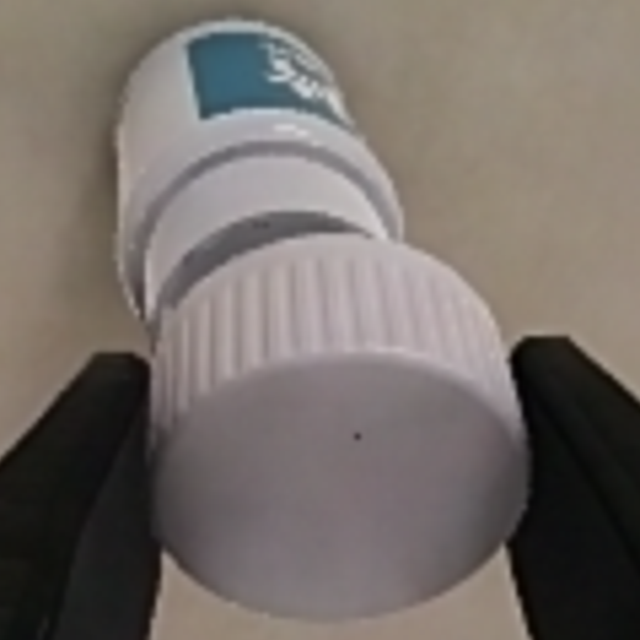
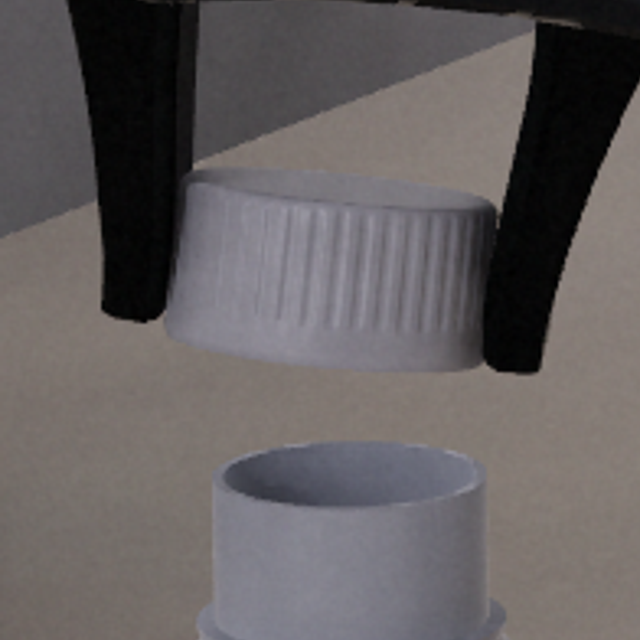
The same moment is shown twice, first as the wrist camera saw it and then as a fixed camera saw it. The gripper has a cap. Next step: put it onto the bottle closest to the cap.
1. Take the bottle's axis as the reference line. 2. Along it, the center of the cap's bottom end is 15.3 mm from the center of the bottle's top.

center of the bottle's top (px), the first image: (285, 334)
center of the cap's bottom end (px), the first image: (328, 380)
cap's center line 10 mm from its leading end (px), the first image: (334, 445)
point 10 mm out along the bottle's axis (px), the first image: (298, 380)
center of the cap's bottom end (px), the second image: (324, 348)
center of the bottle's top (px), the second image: (349, 474)
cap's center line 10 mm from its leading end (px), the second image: (333, 259)
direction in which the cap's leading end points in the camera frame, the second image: [-0.11, 0.99, 0.11]
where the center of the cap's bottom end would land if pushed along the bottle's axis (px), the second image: (326, 481)
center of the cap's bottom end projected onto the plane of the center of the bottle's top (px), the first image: (305, 308)

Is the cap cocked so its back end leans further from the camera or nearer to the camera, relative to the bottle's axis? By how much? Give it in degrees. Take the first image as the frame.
5° further

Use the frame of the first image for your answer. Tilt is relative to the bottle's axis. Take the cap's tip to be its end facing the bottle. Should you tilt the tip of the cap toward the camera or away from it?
away

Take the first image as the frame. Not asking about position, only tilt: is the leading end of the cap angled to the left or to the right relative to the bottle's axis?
right

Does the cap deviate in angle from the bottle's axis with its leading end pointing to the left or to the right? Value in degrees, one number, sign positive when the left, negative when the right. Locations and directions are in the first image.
-7

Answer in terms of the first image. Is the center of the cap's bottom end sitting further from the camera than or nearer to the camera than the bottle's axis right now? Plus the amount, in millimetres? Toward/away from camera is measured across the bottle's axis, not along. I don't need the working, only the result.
2.5 mm nearer

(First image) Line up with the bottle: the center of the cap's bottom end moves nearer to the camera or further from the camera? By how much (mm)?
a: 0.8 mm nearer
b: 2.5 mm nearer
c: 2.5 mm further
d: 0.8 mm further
c
